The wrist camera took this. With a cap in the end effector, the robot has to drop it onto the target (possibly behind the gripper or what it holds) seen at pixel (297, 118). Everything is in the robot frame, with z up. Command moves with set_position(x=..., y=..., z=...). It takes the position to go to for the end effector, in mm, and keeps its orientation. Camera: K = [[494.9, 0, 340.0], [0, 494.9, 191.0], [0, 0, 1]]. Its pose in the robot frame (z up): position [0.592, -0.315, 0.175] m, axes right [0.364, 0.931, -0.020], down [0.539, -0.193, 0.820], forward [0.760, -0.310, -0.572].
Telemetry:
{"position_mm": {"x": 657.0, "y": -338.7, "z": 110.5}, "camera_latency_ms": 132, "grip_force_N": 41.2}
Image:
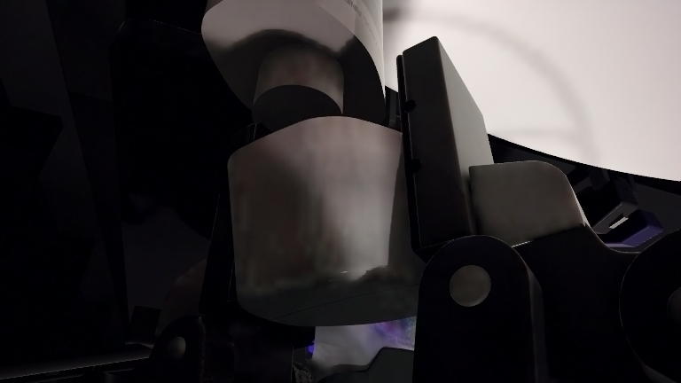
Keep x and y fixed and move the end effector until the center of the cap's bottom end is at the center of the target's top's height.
set_position(x=657.0, y=-338.7, z=92.1)
